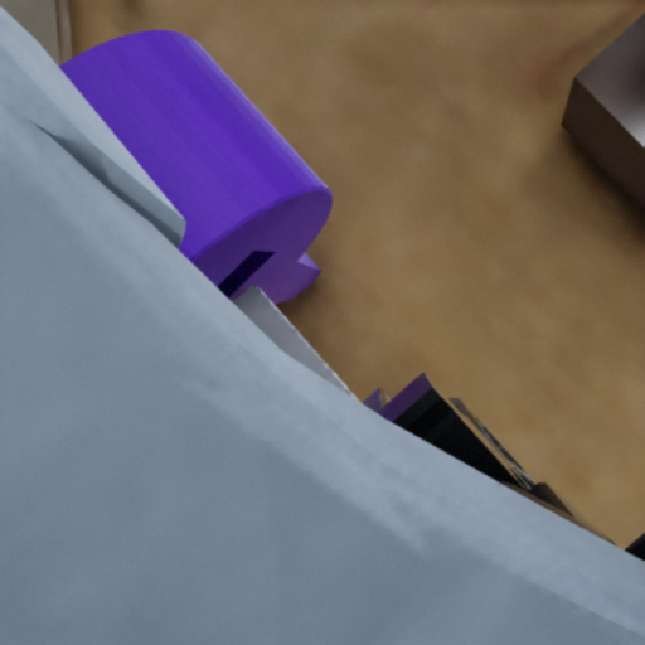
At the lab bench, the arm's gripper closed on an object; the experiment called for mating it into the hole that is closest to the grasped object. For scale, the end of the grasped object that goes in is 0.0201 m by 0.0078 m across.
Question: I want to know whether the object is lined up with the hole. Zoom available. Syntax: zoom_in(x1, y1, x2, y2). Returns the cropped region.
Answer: zoom_in(80, 190, 340, 450)
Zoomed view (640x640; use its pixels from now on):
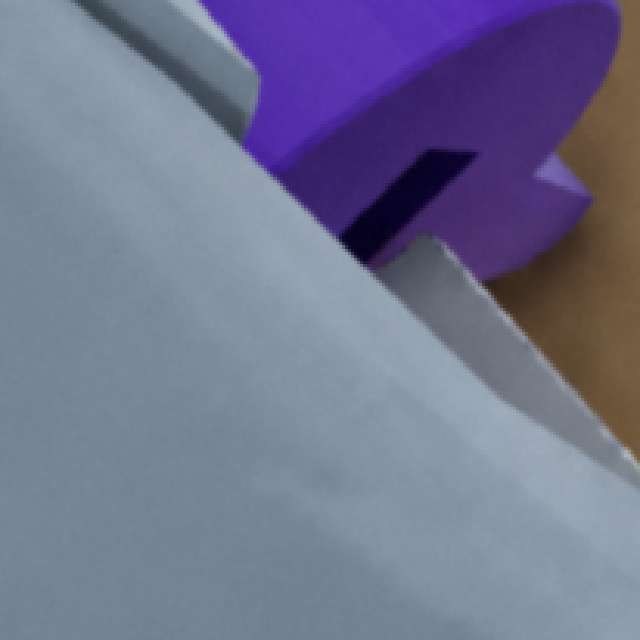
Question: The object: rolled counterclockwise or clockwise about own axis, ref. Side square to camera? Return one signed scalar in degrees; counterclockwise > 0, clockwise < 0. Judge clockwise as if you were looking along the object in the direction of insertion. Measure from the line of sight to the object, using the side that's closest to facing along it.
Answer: +7
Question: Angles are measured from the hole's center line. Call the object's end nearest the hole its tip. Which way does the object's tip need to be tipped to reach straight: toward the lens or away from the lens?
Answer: Toward the lens, by 4°.
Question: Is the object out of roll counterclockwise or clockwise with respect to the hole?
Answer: clockwise
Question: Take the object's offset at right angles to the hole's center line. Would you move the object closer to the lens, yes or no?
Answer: Yes
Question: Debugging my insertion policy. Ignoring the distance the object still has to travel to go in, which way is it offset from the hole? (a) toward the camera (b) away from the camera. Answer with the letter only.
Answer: b
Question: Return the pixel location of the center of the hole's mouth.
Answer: (349, 254)
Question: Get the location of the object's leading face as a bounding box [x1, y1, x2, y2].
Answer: [239, 223, 441, 393]
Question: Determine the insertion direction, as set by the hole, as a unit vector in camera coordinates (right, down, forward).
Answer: [-0.65, -0.75, 0.12]
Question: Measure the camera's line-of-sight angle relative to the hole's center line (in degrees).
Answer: 76°
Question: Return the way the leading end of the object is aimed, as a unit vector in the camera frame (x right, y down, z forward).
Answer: [-0.65, -0.74, 0.18]
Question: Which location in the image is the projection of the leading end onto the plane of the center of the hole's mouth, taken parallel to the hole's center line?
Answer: (322, 286)
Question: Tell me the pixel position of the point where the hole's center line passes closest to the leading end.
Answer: (370, 279)
